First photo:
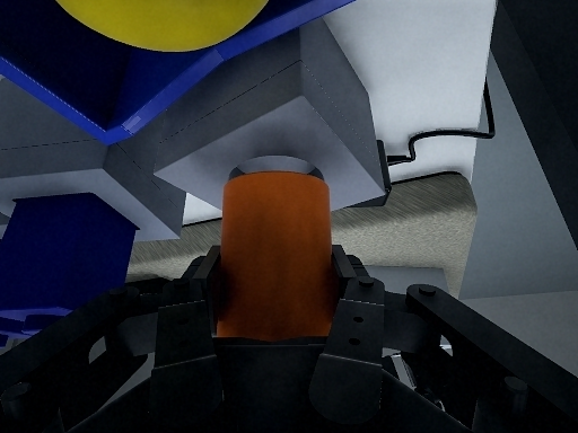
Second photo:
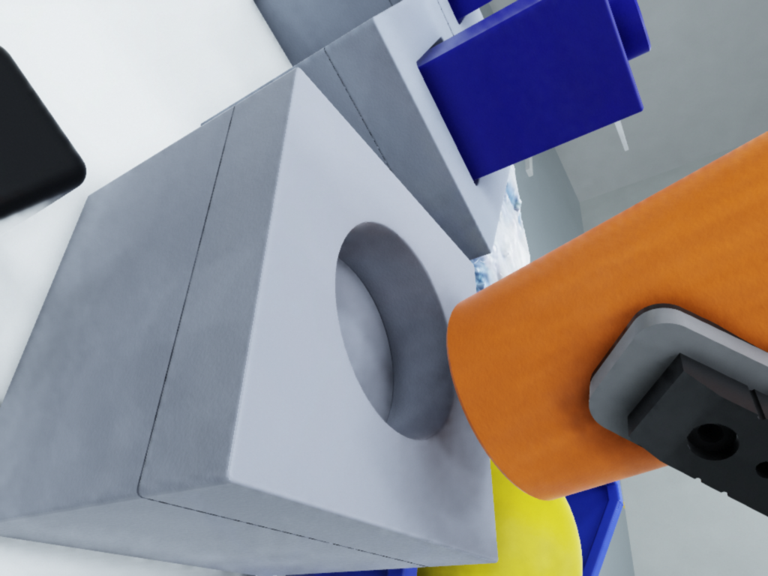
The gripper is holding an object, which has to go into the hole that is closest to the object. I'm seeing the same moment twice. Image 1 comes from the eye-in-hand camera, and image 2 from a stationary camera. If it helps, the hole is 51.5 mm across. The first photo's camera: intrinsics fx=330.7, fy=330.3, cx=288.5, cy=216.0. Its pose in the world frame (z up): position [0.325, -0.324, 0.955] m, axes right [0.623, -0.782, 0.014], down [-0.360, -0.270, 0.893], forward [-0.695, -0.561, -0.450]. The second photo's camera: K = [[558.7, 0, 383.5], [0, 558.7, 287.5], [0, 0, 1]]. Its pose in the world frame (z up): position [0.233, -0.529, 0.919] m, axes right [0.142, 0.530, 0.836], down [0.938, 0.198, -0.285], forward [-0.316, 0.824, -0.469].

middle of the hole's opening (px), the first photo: (276, 185)
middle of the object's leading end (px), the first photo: (276, 190)
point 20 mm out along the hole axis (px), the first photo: (276, 217)
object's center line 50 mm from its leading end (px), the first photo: (276, 302)
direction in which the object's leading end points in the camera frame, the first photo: [-0.01, -0.97, 0.26]
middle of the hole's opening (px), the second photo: (403, 326)
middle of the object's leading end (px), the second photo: (510, 393)
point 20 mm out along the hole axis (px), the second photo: (480, 303)
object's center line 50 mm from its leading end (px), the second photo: (736, 297)
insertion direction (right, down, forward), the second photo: [-0.84, 0.28, 0.47]
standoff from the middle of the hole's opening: 18 mm
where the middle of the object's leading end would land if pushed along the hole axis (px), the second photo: (443, 407)
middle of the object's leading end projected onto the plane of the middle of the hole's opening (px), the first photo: (276, 159)
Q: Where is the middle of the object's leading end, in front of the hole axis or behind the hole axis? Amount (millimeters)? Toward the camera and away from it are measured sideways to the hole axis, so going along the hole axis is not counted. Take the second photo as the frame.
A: behind, 10 mm
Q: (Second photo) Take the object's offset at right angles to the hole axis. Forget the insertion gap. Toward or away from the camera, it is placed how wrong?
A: Too far away from the camera
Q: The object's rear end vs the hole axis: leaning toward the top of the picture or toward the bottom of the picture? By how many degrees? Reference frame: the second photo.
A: up, 11°
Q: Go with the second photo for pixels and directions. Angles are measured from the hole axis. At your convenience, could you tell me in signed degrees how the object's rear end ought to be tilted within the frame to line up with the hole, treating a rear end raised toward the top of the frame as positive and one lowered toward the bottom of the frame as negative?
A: -11°
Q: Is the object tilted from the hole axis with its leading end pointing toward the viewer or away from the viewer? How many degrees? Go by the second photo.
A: away, 5°
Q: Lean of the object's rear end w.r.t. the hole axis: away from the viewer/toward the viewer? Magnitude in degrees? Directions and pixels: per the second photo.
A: toward, 5°
